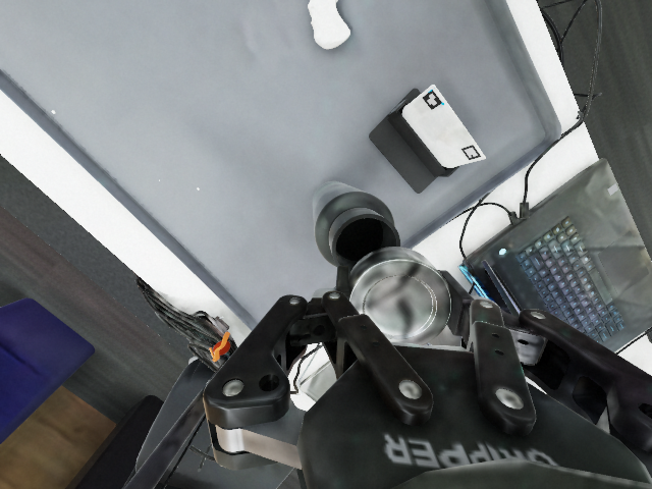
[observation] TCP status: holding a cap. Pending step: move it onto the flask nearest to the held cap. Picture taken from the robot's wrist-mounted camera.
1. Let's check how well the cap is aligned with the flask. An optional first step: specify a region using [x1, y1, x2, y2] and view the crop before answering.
[280, 150, 480, 350]
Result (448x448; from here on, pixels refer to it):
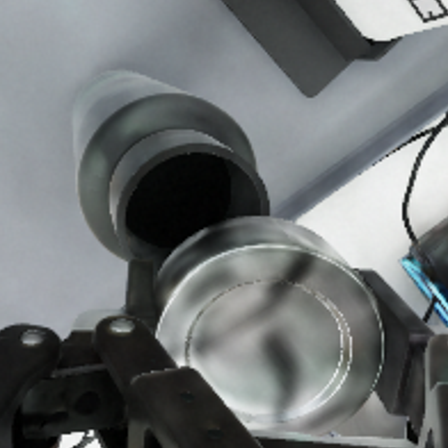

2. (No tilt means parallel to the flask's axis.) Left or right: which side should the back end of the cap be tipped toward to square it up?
Right

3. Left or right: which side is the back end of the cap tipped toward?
Left

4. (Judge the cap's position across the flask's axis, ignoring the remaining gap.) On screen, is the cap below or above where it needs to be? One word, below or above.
below

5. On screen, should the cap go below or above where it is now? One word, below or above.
above

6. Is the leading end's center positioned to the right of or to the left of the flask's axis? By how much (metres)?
right, 0.0113 m

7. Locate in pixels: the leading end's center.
[250, 312]

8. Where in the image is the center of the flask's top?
[193, 220]

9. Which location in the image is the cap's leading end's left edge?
[148, 308]

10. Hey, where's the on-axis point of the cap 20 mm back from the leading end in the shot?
[264, 349]

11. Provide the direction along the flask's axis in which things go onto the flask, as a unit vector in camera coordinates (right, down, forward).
[-0.06, -0.28, 0.96]

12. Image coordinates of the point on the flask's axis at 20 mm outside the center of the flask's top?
[209, 241]

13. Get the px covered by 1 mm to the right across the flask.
3.1

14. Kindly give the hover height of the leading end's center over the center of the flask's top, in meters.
0.0259 m

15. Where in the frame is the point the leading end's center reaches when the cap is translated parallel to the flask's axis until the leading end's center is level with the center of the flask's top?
[225, 276]
